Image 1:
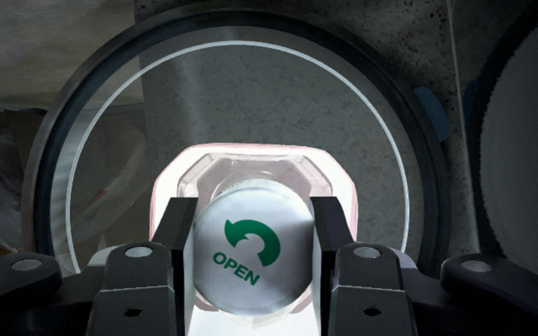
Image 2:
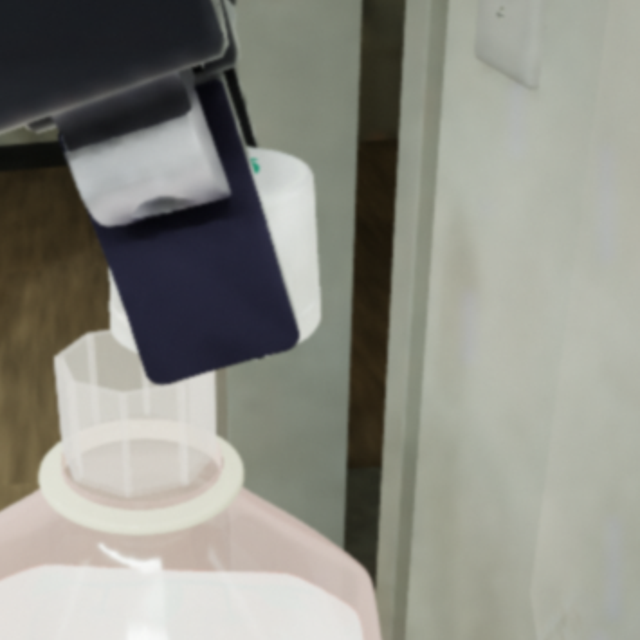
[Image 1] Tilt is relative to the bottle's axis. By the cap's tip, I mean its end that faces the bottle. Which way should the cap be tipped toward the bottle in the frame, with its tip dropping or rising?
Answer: dropping
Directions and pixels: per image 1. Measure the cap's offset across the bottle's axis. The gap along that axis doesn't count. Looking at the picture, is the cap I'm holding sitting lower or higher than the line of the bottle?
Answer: higher
